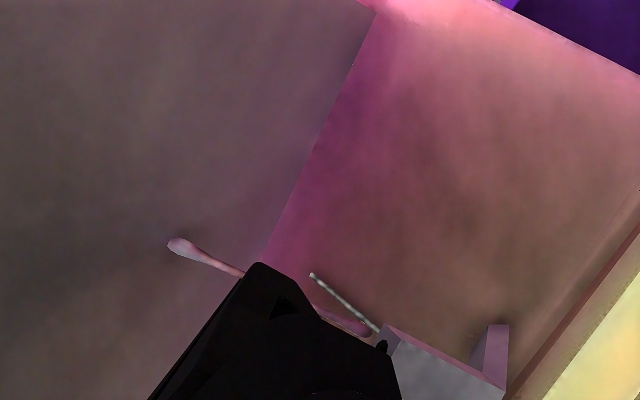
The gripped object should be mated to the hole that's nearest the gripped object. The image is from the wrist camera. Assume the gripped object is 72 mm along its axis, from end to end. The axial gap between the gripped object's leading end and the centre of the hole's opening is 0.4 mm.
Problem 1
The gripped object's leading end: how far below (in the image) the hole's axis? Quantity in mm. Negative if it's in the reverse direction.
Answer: -3.4

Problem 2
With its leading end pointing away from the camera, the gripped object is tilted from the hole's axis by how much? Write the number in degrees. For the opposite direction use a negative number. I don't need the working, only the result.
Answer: 11

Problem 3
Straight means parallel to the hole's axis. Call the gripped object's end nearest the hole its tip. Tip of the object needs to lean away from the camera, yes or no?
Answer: No

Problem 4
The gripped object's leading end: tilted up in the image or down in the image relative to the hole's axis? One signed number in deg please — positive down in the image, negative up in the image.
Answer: -2

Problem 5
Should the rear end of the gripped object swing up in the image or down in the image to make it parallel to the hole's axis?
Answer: Up

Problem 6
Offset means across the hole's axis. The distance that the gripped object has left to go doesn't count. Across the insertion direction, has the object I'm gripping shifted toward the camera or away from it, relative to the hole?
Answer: It has shifted away from the camera.

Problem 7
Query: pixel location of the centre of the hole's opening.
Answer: [380, 351]

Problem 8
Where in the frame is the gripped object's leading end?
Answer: [370, 334]

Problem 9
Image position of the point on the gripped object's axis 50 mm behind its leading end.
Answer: [239, 274]

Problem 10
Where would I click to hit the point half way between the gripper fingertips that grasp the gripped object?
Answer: [268, 279]

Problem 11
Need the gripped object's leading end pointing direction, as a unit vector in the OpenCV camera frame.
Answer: [0.76, 0.44, 0.48]

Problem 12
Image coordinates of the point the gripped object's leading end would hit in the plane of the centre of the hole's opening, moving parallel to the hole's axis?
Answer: [371, 334]

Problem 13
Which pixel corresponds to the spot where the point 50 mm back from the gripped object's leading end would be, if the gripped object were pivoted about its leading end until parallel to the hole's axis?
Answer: [232, 264]
